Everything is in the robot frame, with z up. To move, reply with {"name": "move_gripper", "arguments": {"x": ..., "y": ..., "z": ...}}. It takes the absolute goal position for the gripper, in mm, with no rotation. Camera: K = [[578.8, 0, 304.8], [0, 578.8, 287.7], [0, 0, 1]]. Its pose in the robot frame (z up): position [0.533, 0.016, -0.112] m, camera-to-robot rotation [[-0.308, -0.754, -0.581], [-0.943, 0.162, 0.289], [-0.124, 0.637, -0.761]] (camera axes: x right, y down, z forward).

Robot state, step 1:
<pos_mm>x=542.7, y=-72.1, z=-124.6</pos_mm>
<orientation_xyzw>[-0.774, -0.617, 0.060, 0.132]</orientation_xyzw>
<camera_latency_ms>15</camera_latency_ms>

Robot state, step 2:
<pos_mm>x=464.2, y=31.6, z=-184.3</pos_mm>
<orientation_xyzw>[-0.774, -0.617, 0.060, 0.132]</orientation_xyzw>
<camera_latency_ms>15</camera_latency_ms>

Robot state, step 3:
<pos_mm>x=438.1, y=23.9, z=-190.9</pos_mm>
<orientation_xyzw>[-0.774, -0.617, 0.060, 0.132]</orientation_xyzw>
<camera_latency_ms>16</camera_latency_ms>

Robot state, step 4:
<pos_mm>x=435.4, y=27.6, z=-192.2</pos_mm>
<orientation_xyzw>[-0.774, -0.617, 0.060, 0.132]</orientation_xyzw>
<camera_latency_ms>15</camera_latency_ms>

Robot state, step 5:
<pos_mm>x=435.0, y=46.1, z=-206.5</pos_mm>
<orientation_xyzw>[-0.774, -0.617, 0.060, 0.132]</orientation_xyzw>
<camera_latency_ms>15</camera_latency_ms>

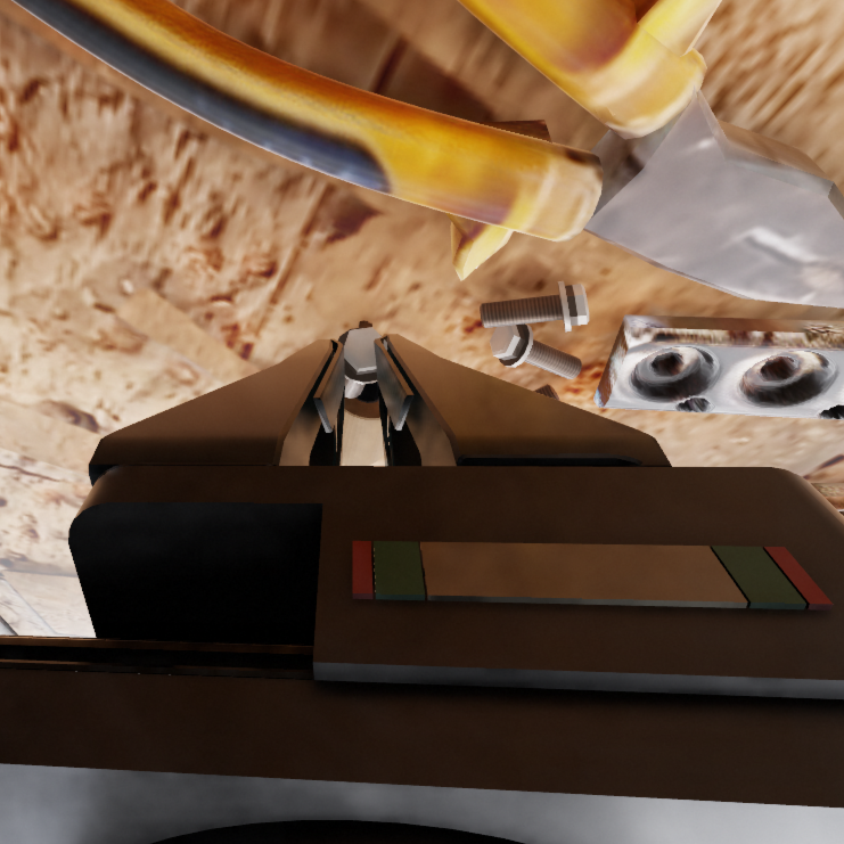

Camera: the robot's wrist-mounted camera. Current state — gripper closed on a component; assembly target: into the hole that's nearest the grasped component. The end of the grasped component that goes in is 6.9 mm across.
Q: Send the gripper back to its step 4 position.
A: {"name": "move_gripper", "arguments": {"x": 435.4, "y": 27.6, "z": -192.2}}
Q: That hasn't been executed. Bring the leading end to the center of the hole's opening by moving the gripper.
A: {"name": "move_gripper", "arguments": {"x": 430.4, "y": 42.9, "z": -209.0}}
